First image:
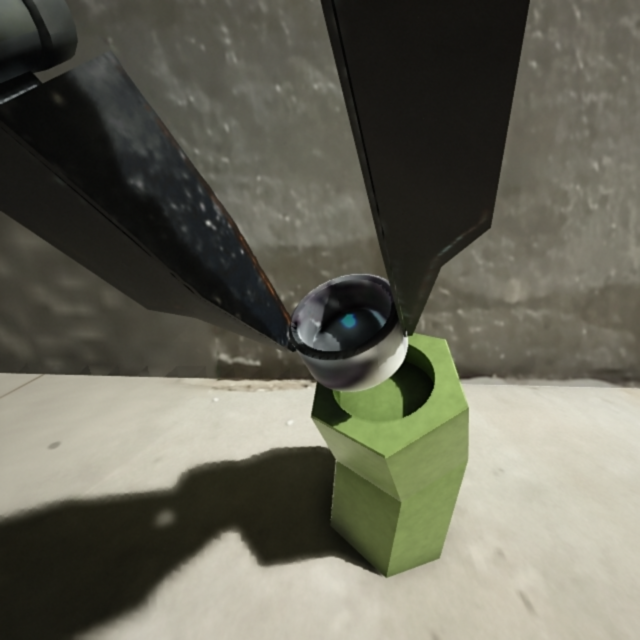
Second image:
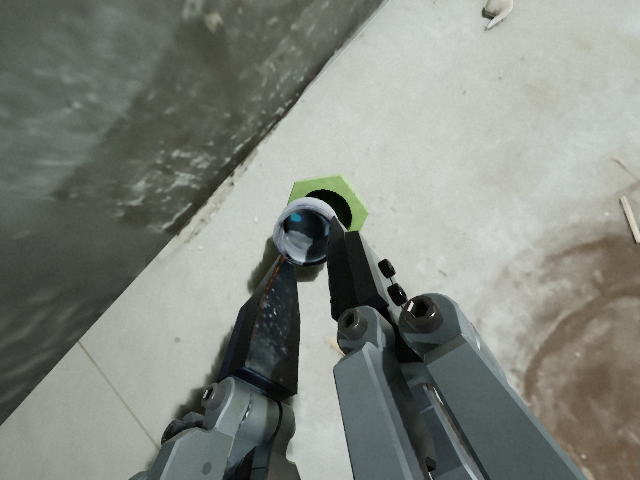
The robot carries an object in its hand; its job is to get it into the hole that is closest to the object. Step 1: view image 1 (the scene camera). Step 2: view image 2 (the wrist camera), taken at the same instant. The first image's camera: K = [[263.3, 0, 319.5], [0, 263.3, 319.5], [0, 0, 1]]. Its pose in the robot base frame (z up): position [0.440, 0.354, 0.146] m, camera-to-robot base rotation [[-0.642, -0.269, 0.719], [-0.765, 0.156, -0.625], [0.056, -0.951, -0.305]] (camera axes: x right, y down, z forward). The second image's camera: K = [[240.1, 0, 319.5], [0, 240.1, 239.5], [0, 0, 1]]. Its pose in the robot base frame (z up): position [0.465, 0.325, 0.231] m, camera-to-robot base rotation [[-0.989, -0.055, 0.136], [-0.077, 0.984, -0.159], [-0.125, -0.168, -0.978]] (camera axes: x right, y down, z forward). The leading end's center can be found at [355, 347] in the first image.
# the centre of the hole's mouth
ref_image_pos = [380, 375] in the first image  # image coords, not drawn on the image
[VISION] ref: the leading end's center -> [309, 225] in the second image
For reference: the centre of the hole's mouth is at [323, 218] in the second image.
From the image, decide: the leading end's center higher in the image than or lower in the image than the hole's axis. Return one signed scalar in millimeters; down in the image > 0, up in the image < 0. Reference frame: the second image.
1.4
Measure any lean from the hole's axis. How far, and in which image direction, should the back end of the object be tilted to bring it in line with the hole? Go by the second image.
4° to the left
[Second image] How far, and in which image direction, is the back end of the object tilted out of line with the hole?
4° to the right
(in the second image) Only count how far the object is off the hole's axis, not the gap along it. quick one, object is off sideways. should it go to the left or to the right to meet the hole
to the right
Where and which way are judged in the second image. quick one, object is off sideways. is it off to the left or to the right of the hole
to the left
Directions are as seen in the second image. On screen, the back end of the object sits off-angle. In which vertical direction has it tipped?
Down
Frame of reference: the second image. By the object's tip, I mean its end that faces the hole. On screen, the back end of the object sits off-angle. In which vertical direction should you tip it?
Up
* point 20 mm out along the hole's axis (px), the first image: [366, 326]
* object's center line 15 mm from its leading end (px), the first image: [340, 312]
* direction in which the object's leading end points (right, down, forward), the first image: [0.34, 0.67, 0.66]
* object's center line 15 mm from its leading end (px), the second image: [305, 238]
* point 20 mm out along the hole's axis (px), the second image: [317, 228]
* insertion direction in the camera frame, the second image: [0.15, -0.32, 0.94]
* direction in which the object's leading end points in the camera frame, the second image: [0.07, -0.43, 0.90]
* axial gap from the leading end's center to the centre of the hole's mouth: 10.8 mm
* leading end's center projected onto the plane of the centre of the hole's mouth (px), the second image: [312, 220]
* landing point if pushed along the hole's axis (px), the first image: [363, 371]
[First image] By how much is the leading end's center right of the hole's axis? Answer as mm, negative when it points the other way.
-4.6
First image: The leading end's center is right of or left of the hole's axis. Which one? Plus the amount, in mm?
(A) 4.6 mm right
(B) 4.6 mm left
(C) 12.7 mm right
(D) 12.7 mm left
B
